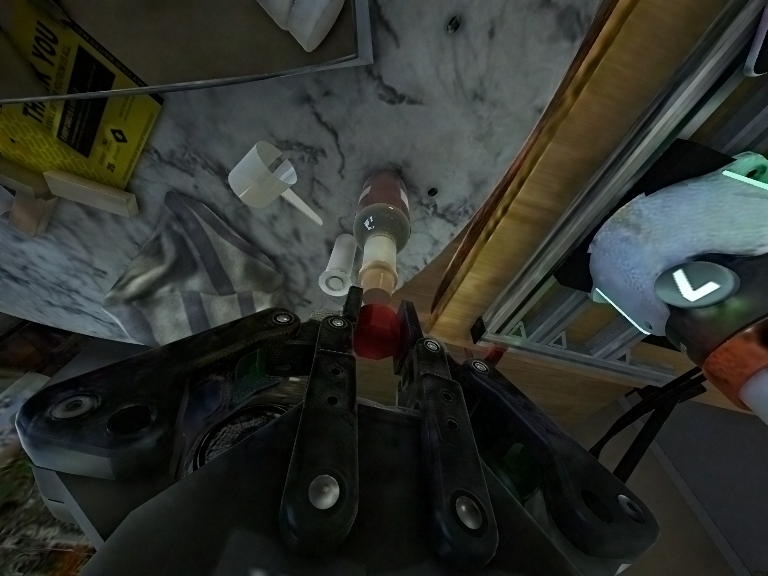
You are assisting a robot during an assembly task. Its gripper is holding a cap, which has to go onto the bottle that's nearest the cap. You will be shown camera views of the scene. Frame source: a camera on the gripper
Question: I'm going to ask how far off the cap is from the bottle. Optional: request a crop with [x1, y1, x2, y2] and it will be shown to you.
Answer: [310, 240, 440, 370]
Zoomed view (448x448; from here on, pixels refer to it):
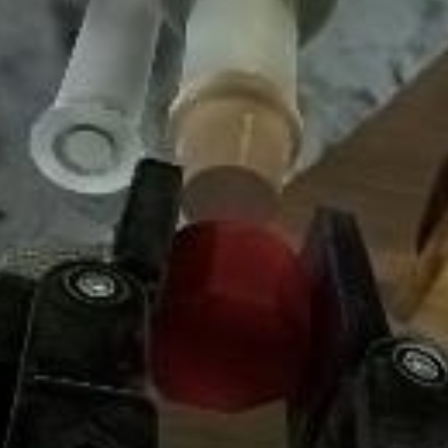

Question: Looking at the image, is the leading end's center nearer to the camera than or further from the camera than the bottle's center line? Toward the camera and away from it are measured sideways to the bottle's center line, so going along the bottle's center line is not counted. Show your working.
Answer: Leading end at (227, 281), bottle at (228, 203)
Gap along the axis ≈ 26.5 mm
Pushed straight on, it lands at (235, 166)
Its miss has a component of 37.4 px nearer to the camera
Scale that way ≈ 4.32 px/mm
Offset = 37.4 / 4.32 = 8.7 mm
Final answer: nearer

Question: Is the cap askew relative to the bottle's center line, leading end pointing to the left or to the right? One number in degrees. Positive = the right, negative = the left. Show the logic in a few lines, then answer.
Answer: Leading end at (227, 281)
10 mm back along its center line: (221, 331)
If it were straight, that would be at (223, 334)
The difference has a component of 1.8 px to the left
At about 7.18 px/mm, that's 1.8 / 7.18 = 0.3 mm
Its rear end leans asin(0.3 / 10) = 2° that way, so its leading end points to the right
Final answer: +2

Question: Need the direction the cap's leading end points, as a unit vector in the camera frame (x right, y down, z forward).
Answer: [0.05, -0.59, 0.81]

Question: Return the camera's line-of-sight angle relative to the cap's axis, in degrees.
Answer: 44

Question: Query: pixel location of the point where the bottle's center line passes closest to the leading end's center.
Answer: (220, 319)
